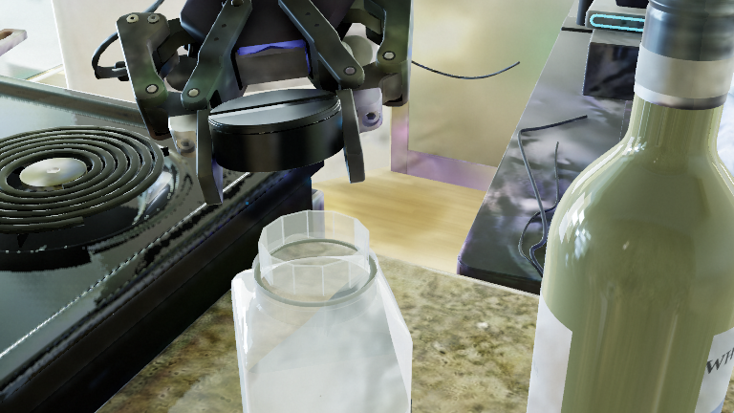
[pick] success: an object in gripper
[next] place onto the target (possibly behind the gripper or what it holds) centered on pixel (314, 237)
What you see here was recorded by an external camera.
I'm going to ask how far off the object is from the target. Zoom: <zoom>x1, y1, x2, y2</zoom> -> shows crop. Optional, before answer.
<zoom>150, 50, 410, 310</zoom>
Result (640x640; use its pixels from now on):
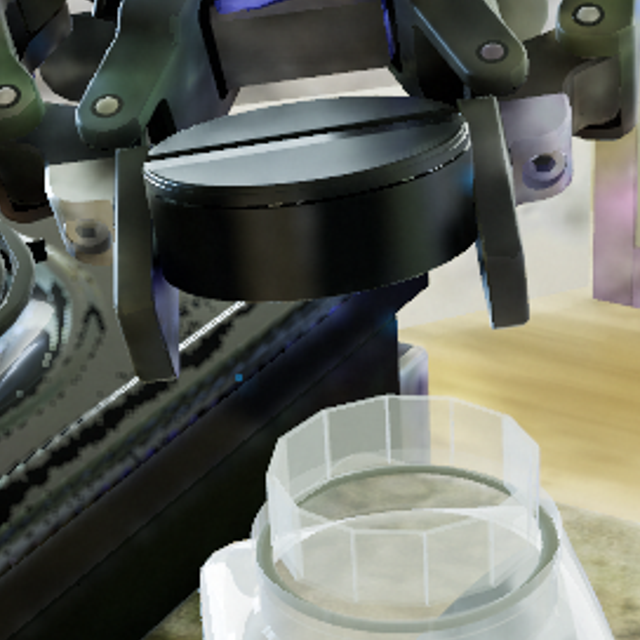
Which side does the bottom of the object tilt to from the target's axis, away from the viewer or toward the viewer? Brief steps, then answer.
If it were straight, the object would be seen about 65° from end-on
It's seen about 73° from end-on
Its back end leans 73 - 65 = 8° away from the viewer, so its bottom points toward the viewer
Answer: toward
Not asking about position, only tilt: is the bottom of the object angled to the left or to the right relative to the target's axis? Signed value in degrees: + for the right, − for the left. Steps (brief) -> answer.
Bottom at [322, 246]
10 mm back along its center line: [313, 191]
If it were straight, that would be at [319, 193]
The difference has a component of 5.5 px to the left
At about 5.92 px/mm, that's 5.5 / 5.92 = 0.9 mm
Its back end leans asin(0.9 / 10) = 5° that way, so its bottom points to the right
Answer: 5
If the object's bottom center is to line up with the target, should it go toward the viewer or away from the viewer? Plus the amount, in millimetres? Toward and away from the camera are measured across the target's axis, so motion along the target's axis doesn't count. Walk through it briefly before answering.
Bottom at [322, 246], target at [404, 461]
Gap along the axis ≈ 39.0 mm
Pushed straight on, it lands at [333, 442]
Its miss has a component of 22.3 px away from the viewer
Scale that way ≈ 2.85 px/mm
Offset = 22.3 / 2.85 = 7.8 mm
Answer: toward, 7.8 mm
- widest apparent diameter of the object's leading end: 323 px
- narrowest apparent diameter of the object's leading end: 97 px
